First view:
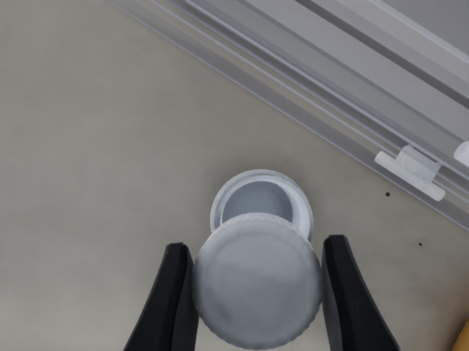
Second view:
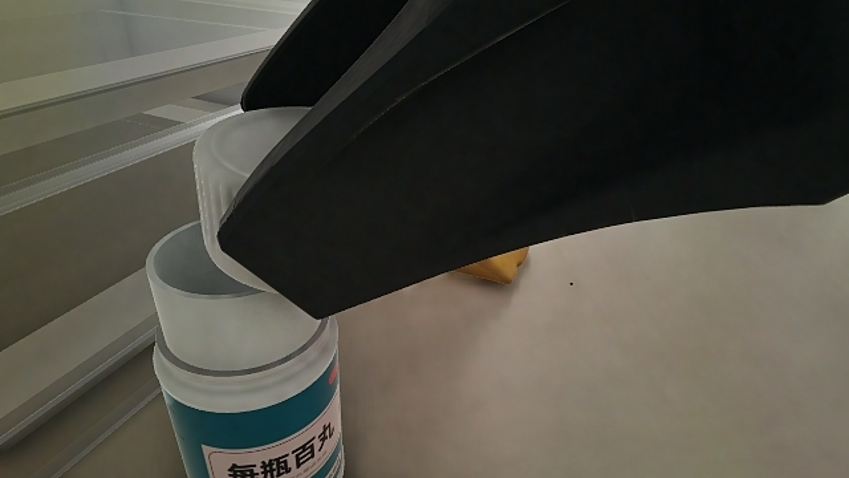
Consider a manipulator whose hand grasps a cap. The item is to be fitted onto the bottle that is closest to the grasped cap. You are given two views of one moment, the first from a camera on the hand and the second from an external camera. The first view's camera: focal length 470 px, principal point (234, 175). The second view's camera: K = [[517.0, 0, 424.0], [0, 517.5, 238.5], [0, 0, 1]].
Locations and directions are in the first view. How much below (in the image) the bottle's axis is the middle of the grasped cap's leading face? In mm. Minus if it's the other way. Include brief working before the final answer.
Leading end at (257, 270), bottle at (265, 223)
Gap along the axis ≈ 4.5 mm
Pushed straight on, it lands at (256, 268)
Its miss has a component of 44.4 px toward the bottom of the picture
Scale that way ≈ 3.19 px/mm
Offset = 44.4 / 3.19 = 13.9 mm
Answer: 13.9
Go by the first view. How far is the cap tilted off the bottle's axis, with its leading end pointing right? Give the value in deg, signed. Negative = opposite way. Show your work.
Leading end at (257, 270)
10 mm back along its center line: (257, 278)
If it were straight, that would be at (259, 276)
The difference has a component of 2.4 px left
At about 3.54 px/mm, that's 2.4 / 3.54 = 0.7 mm
Its back end leans asin(0.7 / 10) = 4° that way, so its leading end points right
Answer: 4
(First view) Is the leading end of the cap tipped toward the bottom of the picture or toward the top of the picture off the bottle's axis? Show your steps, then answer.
Leading end at (257, 270)
10 mm back along its center line: (257, 278)
If it were straight, that would be at (259, 276)
The difference has a component of 2.5 px toward the bottom of the picture
At about 3.56 px/mm, that's 2.5 / 3.56 = 0.7 mm
Its back end leans asin(0.7 / 10) = 4° that way, so its leading end points toward the top of the picture
Answer: Up
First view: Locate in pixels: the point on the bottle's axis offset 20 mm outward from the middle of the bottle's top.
(270, 228)
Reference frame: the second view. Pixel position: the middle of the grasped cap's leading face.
(308, 233)
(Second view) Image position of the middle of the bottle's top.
(235, 249)
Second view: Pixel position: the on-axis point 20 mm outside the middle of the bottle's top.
(219, 149)
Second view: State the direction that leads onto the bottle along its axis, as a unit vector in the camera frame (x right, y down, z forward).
[-0.05, 0.86, 0.51]
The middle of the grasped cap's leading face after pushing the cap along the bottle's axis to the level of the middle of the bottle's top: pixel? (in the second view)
(310, 254)
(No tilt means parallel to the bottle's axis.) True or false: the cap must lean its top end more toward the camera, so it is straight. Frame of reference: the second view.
False
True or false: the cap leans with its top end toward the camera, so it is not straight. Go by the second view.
True
